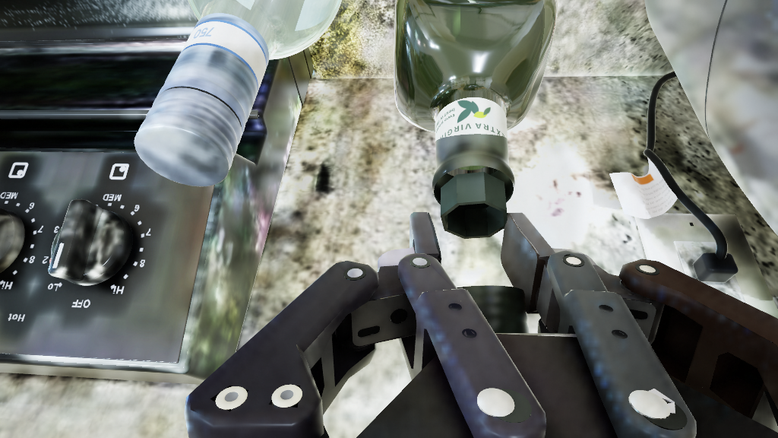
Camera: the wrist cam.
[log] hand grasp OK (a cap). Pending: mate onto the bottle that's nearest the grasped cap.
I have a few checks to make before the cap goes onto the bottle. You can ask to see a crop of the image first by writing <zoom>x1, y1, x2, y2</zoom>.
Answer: <zoom>370, 190, 570, 390</zoom>
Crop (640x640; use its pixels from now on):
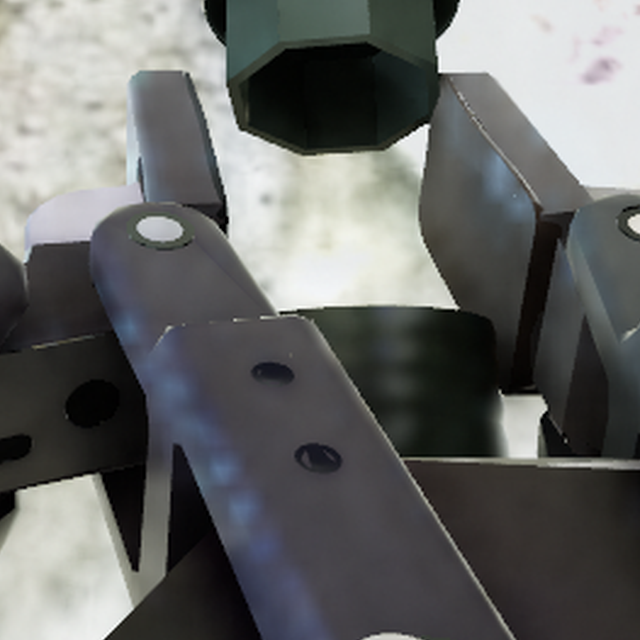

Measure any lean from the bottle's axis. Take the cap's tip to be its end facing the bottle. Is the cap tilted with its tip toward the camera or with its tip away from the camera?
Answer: It's tilted 15.5° with its tip toward the camera.

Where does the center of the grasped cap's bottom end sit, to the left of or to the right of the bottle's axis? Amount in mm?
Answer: 0.2 mm left

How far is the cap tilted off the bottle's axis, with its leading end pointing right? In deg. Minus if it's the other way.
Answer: -2.1

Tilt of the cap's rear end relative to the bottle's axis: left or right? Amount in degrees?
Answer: 2.1 degrees right

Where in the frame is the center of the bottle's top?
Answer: (334,99)

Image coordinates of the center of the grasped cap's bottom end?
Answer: (342,333)

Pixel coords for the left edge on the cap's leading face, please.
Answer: (194,340)

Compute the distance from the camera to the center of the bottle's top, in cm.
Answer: 17.1 cm

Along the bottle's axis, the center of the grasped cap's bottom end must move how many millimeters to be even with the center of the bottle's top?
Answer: 29.8 mm

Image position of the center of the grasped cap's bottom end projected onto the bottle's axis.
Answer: (343,332)

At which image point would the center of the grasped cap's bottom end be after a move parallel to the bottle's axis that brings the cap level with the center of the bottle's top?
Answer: (332,100)
